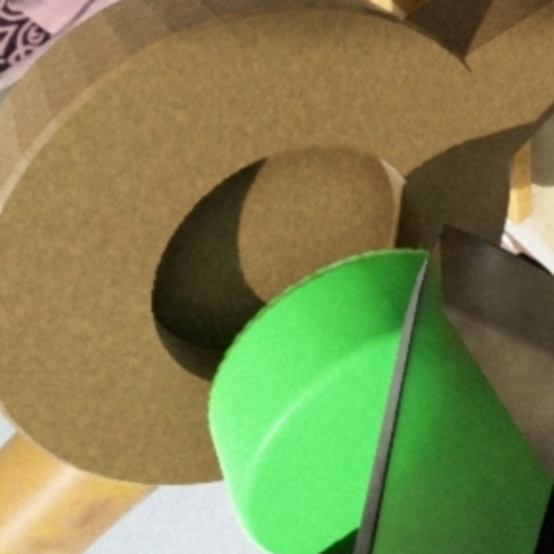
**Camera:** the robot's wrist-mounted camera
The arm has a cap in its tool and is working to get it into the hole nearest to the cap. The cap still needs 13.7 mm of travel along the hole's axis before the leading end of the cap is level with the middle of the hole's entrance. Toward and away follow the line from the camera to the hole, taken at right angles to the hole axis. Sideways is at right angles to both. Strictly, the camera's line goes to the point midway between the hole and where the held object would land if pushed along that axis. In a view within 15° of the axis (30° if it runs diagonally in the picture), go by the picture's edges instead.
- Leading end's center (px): x=360, y=370
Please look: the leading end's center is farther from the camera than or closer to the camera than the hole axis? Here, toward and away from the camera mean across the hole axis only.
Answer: Farther
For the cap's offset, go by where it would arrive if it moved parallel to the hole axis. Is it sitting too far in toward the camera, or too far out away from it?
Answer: Too far out away from it
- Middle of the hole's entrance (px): x=300, y=272
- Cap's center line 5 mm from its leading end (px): x=377, y=403
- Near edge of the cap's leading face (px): x=297, y=282
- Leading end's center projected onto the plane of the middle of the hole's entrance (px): x=311, y=301
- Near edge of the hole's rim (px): x=232, y=174
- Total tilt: 5°
